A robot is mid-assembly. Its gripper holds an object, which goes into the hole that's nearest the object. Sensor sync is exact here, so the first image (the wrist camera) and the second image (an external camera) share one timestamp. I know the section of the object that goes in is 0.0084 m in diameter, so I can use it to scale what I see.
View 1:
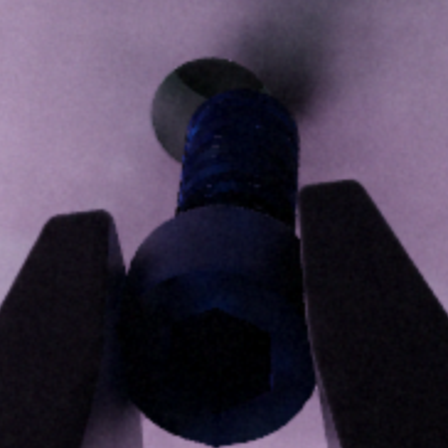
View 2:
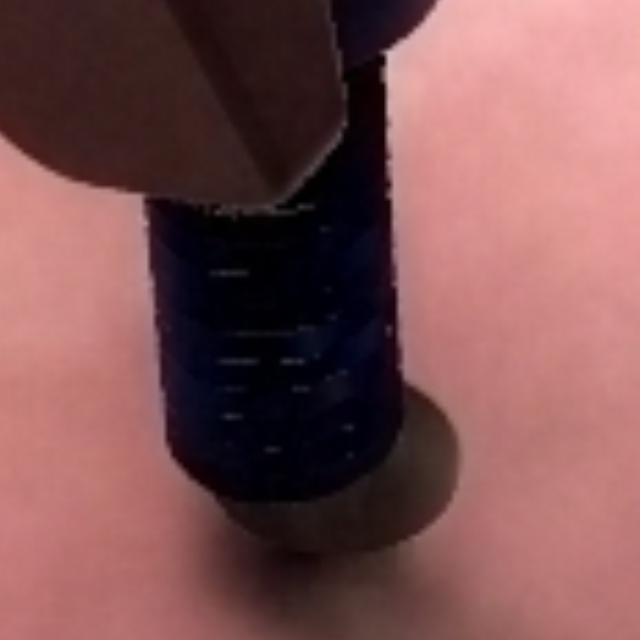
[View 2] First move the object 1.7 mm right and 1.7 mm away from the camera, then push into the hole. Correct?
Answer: Not yet. Swing the object's rear end 4° right and 3° toward the camera, pivoting on its leading end. Then make that move, and guide it straight in.
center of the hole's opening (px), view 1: (212, 116)
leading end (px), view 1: (243, 135)
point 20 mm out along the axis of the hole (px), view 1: (192, 233)
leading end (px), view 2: (285, 430)
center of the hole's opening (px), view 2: (332, 456)
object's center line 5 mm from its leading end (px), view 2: (280, 322)
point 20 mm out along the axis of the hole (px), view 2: (357, 34)
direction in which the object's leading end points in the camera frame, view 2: [0.00, 0.81, 0.58]
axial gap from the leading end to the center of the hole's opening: 2.9 mm
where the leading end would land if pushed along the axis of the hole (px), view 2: (282, 489)
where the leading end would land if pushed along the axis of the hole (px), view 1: (245, 119)

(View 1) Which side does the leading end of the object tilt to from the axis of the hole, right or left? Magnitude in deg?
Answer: 1° left
